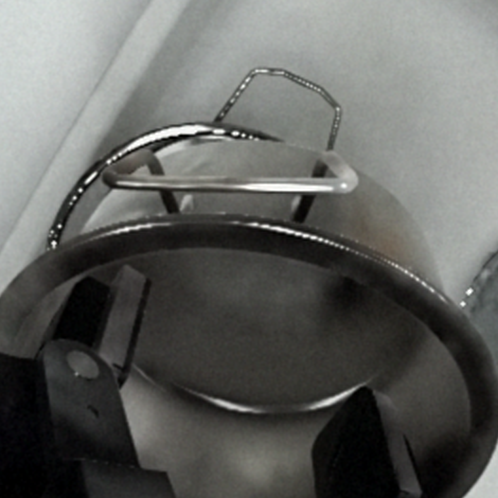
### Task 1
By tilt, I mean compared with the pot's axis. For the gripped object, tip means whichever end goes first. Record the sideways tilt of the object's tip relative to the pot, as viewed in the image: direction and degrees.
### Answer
Right, 8.1°
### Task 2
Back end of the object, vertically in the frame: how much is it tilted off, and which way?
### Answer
23.5°, down
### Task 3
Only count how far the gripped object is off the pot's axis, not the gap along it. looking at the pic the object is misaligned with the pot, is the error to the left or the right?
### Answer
to the right
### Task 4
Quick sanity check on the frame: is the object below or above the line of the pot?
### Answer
Above
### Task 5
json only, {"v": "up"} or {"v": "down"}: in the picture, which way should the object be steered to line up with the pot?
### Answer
{"v": "down"}
